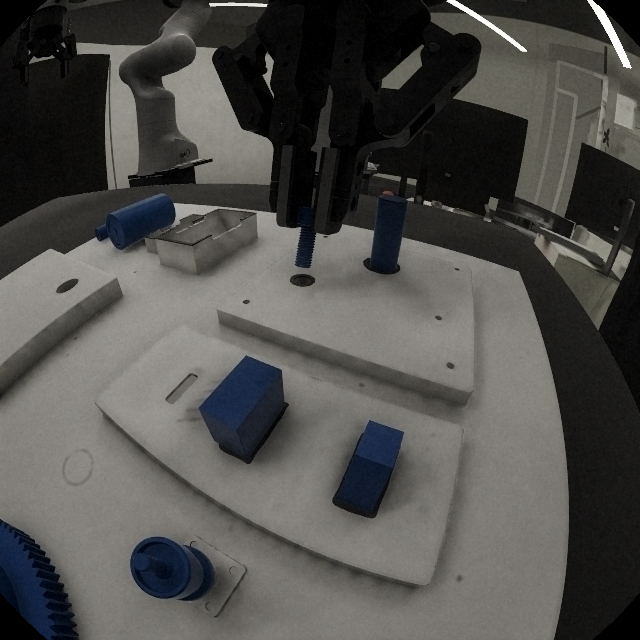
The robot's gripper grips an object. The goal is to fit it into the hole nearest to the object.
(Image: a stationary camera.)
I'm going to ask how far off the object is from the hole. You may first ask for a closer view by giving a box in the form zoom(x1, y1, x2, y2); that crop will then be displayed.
zoom(240, 210, 360, 330)
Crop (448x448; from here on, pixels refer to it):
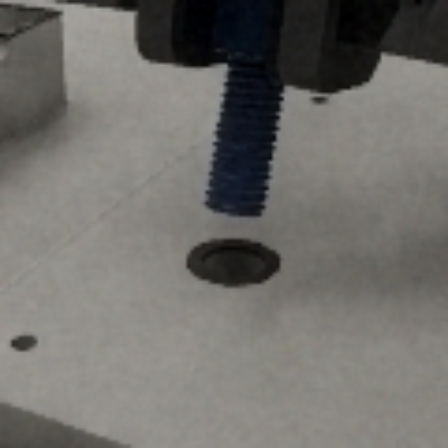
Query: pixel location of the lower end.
[233, 210]
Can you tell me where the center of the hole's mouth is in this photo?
[233, 261]
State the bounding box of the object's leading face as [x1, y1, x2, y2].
[203, 203, 264, 217]
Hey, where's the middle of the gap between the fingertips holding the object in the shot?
[267, 10]
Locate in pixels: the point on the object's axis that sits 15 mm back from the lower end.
[253, 94]
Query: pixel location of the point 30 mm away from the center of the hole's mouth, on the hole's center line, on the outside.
[236, 49]
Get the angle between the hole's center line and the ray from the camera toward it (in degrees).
60
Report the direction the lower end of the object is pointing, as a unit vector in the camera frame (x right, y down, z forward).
[-0.17, 0.92, 0.35]
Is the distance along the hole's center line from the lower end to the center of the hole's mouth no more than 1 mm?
No
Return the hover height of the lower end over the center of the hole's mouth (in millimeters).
9.8
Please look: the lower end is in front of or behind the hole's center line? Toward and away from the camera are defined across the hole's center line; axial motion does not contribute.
In front
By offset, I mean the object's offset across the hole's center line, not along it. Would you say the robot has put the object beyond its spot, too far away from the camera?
No
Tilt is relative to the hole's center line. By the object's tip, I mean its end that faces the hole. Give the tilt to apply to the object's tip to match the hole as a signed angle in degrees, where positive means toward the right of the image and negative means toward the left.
+8°
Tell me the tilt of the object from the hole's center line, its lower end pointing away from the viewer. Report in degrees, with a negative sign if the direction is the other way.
-16
